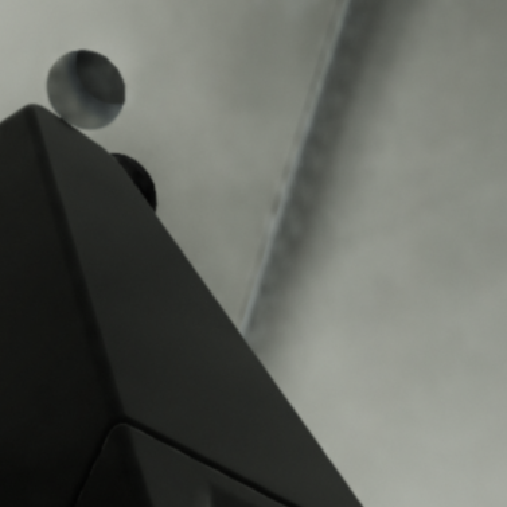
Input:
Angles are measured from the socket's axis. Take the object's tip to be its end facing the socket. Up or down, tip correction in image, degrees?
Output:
Up 10°
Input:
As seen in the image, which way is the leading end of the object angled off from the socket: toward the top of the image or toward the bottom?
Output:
bottom
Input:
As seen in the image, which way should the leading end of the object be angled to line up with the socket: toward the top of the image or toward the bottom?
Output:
top
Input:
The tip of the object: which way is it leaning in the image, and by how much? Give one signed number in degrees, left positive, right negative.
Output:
-9°
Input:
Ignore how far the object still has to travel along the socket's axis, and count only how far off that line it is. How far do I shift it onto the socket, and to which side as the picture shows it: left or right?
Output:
9.7 mm to the left
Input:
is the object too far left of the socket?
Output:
no
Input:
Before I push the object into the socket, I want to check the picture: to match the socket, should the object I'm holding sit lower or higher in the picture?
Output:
higher
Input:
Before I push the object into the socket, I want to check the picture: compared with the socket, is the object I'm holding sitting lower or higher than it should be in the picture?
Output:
lower
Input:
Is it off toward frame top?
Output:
No
